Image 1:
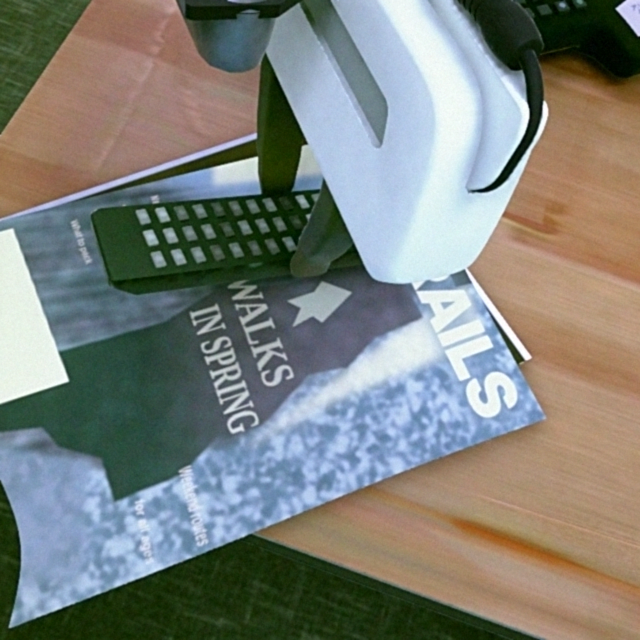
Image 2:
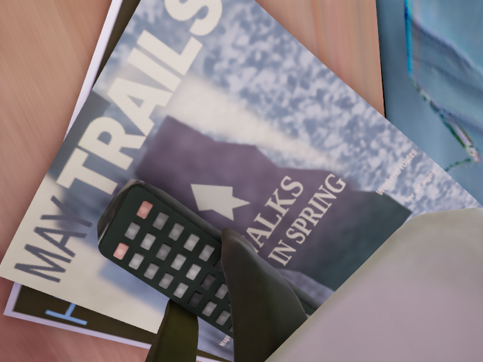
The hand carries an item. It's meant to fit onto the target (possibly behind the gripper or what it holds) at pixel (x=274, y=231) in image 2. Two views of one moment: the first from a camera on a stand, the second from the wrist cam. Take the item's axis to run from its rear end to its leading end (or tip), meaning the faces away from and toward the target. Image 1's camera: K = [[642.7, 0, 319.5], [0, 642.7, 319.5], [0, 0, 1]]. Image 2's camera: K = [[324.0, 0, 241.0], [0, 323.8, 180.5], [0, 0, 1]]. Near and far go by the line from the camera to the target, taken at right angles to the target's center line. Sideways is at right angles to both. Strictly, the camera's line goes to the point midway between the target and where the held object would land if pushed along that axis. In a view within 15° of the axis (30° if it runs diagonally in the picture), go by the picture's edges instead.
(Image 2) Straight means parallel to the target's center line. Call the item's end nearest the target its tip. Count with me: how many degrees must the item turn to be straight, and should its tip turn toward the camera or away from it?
8 degrees, toward the camera.
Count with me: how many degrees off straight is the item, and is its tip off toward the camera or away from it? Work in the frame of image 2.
8 degrees, away from the camera.
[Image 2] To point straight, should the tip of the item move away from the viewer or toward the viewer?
toward
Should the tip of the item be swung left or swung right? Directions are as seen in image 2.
It should be swung left.
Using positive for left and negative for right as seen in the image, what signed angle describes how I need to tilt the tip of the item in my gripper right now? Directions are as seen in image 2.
12°
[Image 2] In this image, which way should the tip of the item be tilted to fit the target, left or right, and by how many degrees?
Left, 12 degrees
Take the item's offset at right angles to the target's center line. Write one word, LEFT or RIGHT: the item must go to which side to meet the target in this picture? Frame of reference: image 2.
RIGHT
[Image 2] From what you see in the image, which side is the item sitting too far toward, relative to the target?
The left
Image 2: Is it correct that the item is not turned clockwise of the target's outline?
No
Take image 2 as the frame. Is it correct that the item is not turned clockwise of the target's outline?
No
